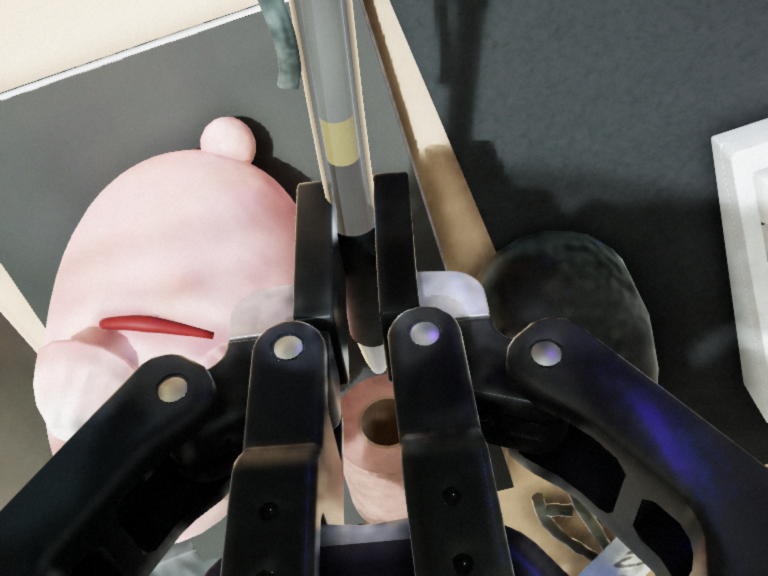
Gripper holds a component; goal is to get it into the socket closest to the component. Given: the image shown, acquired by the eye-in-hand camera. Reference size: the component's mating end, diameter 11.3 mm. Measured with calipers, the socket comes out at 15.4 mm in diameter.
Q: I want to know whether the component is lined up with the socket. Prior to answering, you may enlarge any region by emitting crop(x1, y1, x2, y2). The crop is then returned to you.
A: crop(300, 290, 520, 510)
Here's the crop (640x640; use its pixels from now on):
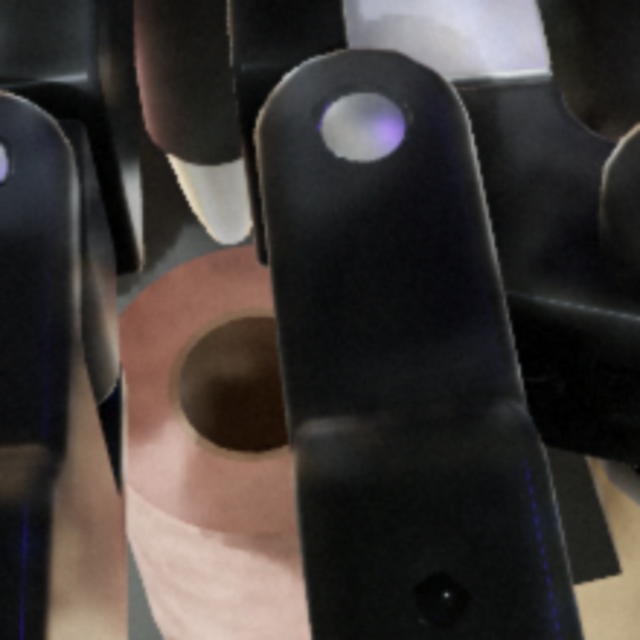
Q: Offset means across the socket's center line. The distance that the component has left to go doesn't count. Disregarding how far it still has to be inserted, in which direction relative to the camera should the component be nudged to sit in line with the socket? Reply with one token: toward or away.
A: away
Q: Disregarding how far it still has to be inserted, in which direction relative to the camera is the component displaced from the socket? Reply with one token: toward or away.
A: toward
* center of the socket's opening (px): (254, 383)
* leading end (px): (229, 227)
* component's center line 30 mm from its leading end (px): (198, 18)
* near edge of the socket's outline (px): (267, 451)
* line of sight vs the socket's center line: 30 degrees
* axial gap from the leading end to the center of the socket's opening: 30.8 mm
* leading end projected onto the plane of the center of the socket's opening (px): (261, 395)
